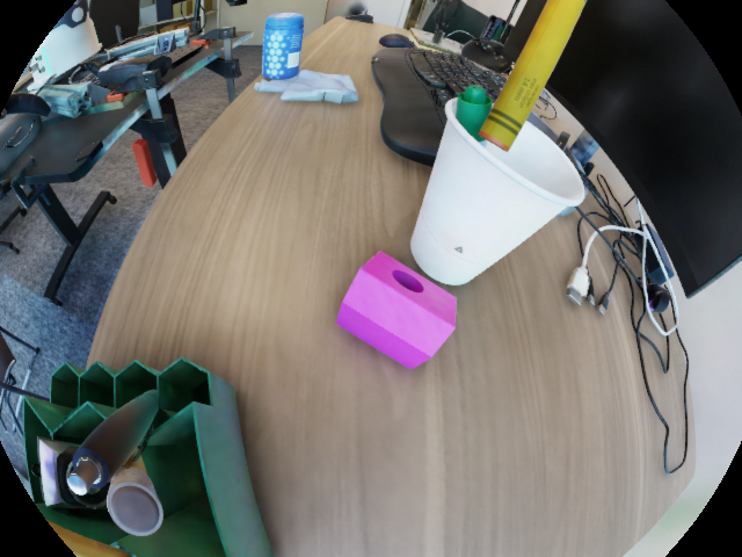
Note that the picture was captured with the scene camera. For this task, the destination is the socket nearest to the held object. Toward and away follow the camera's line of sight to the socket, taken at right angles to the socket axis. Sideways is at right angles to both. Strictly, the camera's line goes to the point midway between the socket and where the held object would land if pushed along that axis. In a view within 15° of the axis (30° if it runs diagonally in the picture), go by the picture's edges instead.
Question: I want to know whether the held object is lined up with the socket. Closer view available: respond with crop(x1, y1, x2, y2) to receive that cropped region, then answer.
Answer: crop(280, 20, 640, 380)
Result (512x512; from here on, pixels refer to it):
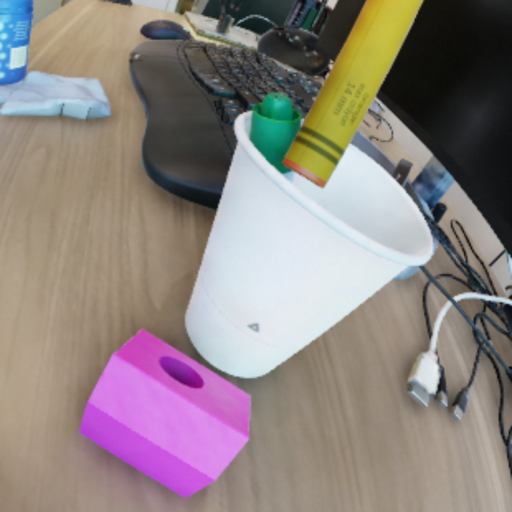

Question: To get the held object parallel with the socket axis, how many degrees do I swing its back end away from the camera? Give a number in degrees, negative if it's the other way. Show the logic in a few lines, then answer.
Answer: Leading end at [302, 176]
50 mm back along its center line: [369, 52]
If it were straight, that would be at [364, 62]
The difference has a component of 13.2 px toward the camera
At about 1.38 px/mm, that's 13.2 / 1.38 = 9.6 mm
Its back end leans asin(9.6 / 50) = 11° that way, so its leading end points away from the camera
Answer: 11

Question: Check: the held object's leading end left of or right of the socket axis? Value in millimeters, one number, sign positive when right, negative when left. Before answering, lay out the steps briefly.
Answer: Leading end at [302, 176], socket at [181, 371]
Gap along the axis ≈ 80.5 mm
Pushed straight in, it lands at [182, 375]
Its miss has a component of 2.7 px right
Scale that way ≈ 2.76 px/mm
Offset = 2.7 / 2.76 = 1.0 mm
Answer: 1.0

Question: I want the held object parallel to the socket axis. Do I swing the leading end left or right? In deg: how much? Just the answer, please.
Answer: 0°

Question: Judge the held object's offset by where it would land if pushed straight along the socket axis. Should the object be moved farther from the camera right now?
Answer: Yes

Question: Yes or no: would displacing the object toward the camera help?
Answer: No

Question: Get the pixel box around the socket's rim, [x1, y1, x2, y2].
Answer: [158, 356, 204, 388]

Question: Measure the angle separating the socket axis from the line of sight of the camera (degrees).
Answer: 69

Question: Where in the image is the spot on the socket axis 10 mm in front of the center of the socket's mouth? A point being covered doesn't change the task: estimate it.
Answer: [195, 349]

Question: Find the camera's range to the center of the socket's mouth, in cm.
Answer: 14.6 cm

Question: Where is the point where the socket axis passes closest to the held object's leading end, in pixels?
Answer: [298, 176]

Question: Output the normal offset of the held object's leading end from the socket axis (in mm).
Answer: 3.2
